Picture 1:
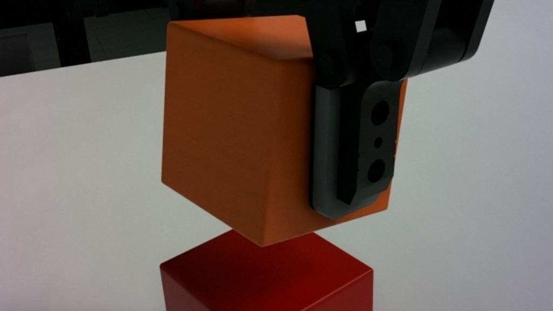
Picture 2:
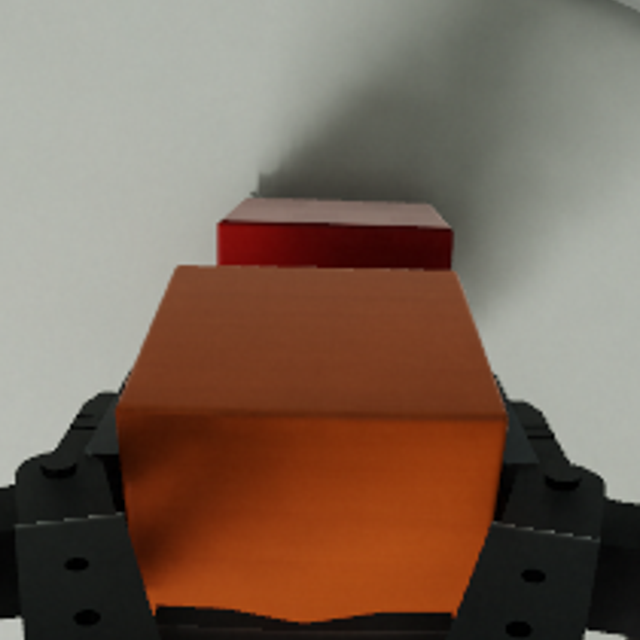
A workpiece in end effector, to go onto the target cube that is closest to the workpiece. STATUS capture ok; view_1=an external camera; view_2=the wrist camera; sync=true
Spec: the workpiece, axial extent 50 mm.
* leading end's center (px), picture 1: (273, 197)
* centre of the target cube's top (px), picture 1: (264, 265)
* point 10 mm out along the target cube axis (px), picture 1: (263, 240)
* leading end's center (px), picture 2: (313, 389)
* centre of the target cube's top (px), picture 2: (331, 339)
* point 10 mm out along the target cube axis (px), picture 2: (330, 352)
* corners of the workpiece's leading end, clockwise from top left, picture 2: (174, 262), (458, 268), (436, 498), (188, 493)
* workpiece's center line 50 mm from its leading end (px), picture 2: (308, 567)
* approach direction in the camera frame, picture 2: [0.03, -0.20, 0.98]
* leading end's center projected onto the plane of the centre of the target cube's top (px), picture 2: (318, 352)
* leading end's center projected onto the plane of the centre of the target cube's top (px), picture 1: (277, 265)
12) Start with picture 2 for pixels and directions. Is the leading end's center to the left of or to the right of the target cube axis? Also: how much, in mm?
left, 3 mm
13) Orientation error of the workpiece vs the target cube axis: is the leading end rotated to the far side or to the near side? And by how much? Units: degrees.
near side, 11 degrees
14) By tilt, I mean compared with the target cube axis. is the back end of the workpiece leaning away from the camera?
yes
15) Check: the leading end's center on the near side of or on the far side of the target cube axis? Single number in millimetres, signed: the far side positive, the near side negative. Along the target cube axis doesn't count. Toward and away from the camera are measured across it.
3
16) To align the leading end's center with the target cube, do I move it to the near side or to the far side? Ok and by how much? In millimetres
near side, 3 mm
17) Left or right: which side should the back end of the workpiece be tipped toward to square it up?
Left
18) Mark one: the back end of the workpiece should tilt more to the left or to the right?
left
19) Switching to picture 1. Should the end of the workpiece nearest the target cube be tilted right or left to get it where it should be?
right
